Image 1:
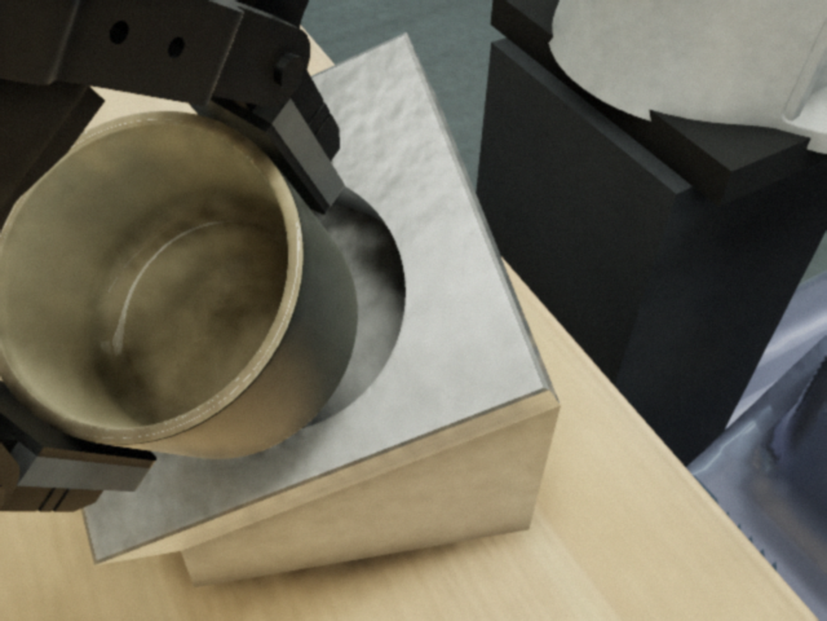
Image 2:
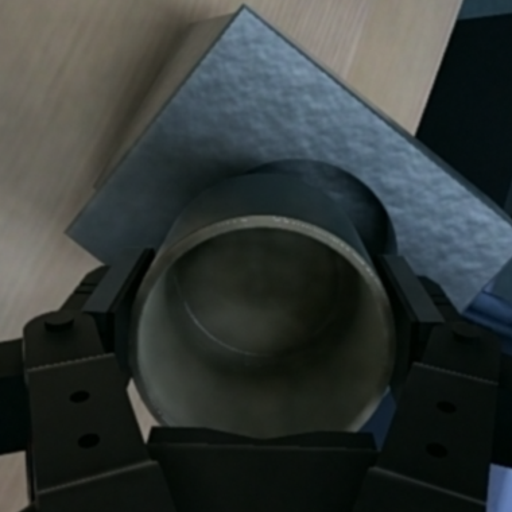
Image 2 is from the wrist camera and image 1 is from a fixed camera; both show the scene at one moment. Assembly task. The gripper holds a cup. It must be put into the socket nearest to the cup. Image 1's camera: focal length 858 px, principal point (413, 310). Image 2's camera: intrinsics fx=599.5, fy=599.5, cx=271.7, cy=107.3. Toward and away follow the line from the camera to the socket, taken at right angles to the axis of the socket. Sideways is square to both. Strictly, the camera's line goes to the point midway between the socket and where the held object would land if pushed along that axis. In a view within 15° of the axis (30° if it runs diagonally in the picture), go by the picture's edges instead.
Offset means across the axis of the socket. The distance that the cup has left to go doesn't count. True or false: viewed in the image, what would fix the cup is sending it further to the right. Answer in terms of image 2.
True
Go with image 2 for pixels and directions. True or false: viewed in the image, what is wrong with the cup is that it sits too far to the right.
False
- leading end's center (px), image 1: (228, 323)
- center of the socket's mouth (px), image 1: (277, 299)
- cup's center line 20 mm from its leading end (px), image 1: (186, 298)
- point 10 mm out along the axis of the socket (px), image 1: (259, 289)
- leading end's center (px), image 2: (263, 271)
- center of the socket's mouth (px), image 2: (297, 255)
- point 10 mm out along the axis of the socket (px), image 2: (296, 269)
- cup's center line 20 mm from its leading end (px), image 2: (262, 305)
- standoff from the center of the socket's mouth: 13.1 mm
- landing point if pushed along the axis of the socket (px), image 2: (266, 253)
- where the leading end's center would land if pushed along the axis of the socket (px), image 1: (254, 333)
